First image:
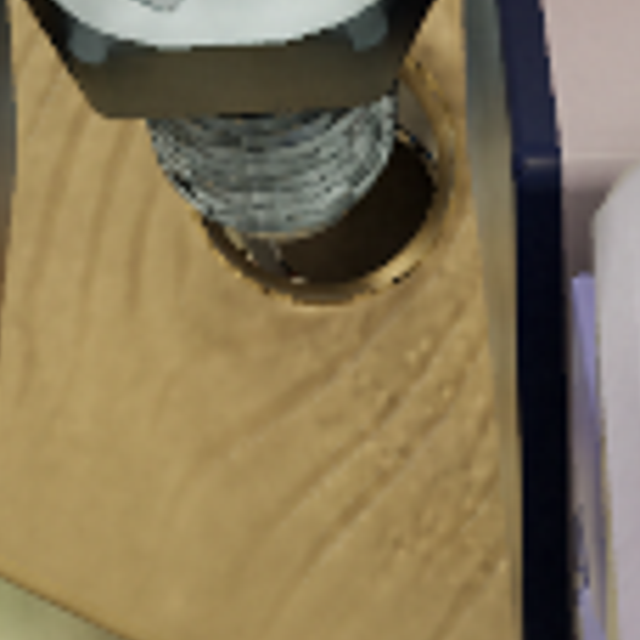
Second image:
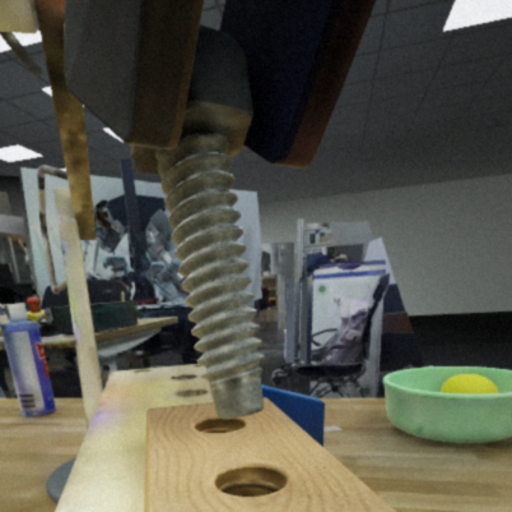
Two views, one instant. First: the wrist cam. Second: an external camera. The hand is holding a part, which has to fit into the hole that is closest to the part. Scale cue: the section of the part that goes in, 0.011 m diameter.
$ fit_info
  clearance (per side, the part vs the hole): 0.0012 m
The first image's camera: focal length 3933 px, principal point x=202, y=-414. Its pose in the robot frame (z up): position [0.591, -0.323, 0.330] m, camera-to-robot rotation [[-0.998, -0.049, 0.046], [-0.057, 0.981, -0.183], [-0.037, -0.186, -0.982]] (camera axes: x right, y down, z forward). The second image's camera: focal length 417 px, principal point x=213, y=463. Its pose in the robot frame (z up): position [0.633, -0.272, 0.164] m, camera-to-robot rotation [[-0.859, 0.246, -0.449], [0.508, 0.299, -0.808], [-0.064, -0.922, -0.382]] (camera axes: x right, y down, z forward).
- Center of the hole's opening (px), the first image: x=320, y=162
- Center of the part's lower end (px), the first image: x=281, y=155
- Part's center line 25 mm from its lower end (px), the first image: x=254, y=4
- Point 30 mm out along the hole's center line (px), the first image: x=316, y=132
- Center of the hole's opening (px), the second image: x=250, y=479
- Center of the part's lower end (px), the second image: x=241, y=414
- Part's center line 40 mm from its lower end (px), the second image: x=193, y=158
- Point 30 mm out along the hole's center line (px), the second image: x=244, y=311
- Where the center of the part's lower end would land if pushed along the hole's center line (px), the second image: x=243, y=482
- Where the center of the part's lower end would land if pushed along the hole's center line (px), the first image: x=285, y=167
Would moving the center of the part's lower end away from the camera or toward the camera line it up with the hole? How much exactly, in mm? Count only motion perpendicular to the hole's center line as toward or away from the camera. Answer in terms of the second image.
Away, 1.3 mm
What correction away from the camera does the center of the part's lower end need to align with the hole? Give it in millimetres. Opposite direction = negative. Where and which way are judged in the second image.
+1.3
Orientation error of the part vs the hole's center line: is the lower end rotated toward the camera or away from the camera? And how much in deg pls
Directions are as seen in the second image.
Toward, 8°
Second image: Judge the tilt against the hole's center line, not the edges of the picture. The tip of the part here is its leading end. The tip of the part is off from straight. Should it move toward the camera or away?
away
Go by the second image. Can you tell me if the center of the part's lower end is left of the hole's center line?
Yes
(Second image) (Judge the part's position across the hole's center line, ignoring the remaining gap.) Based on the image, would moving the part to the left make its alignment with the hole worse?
Yes
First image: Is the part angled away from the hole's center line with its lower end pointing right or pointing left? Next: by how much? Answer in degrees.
Right, 2°
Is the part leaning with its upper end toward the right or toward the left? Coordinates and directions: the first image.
Its upper end is leaning toward the left.
